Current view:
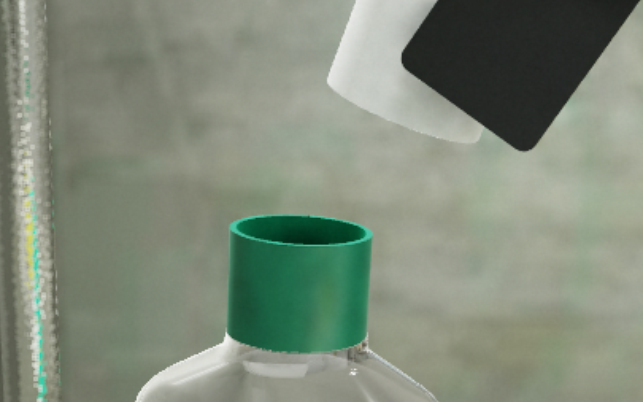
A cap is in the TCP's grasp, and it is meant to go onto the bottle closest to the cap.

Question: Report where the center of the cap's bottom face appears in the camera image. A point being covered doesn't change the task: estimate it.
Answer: (403, 110)

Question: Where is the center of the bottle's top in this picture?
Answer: (302, 229)

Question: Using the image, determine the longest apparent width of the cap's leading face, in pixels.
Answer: 163 px

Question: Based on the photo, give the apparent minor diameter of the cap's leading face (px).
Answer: 28 px

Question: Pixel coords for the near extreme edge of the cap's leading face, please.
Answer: (404, 126)

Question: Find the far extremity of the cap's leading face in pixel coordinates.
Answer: (403, 96)

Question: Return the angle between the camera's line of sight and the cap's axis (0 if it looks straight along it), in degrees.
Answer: 80 deg

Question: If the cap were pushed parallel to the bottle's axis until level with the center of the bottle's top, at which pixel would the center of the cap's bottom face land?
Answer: (396, 228)

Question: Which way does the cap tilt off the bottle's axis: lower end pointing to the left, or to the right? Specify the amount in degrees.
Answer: left, 17 deg

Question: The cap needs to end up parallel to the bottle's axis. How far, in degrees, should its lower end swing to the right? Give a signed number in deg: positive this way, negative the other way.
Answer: 17

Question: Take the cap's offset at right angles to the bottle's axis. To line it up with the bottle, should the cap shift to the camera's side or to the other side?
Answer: the camera's side

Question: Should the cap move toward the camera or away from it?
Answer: toward

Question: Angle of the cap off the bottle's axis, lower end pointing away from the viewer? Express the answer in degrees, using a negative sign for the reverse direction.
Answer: 4

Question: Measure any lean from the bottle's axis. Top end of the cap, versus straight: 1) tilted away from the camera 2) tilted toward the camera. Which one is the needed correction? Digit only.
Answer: 1
